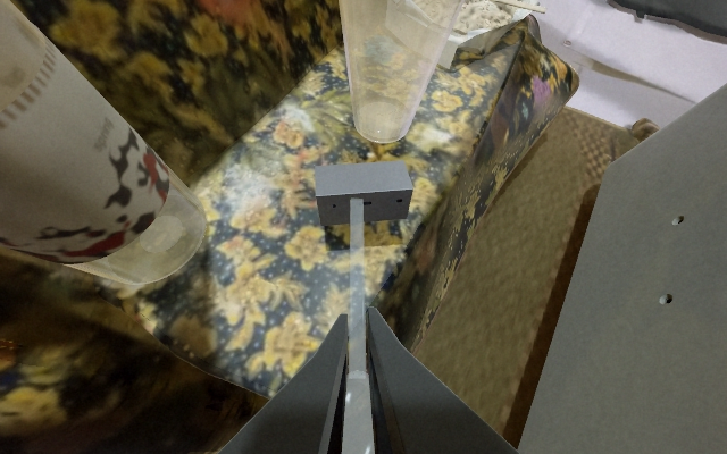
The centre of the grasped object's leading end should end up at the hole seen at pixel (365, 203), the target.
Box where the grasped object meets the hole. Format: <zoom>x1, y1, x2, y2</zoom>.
<zoom>300, 160, 420, 280</zoom>
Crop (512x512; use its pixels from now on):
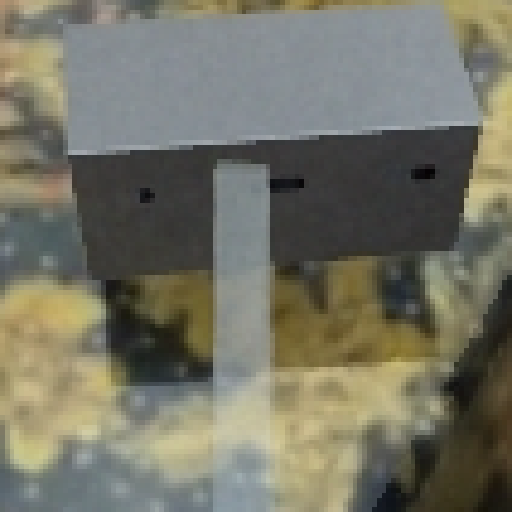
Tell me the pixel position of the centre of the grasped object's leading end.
(242, 165)
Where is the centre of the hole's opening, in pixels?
(277, 185)
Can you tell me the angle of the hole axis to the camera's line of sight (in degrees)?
46.9
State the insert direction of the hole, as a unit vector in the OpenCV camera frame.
[-0.13, -0.78, 0.62]
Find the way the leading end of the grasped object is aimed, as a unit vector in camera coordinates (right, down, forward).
[-0.02, -0.88, 0.48]
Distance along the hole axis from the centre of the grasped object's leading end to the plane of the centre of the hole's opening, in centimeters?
0.3 cm
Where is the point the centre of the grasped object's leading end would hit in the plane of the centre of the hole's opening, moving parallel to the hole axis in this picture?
(239, 149)
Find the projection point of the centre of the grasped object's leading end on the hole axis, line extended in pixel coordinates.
(280, 200)
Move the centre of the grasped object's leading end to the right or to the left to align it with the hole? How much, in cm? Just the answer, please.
0.4 cm right
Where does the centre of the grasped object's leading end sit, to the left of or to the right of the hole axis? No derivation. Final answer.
Left
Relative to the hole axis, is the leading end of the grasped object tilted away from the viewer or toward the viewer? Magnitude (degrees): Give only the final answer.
9.3 degrees toward
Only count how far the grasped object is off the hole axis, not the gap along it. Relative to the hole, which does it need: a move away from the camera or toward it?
away
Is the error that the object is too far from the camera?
No
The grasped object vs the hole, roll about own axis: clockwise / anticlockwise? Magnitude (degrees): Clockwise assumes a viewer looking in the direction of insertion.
Can't tell exactly from this view: somewhere between 14.0 degrees clockwise and 18.0 degrees anticlockwise. A closer look or another angle would help.
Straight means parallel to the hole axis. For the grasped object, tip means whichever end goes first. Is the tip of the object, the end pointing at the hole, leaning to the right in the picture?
Yes
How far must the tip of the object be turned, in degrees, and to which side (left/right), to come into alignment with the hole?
7.3 degrees, left
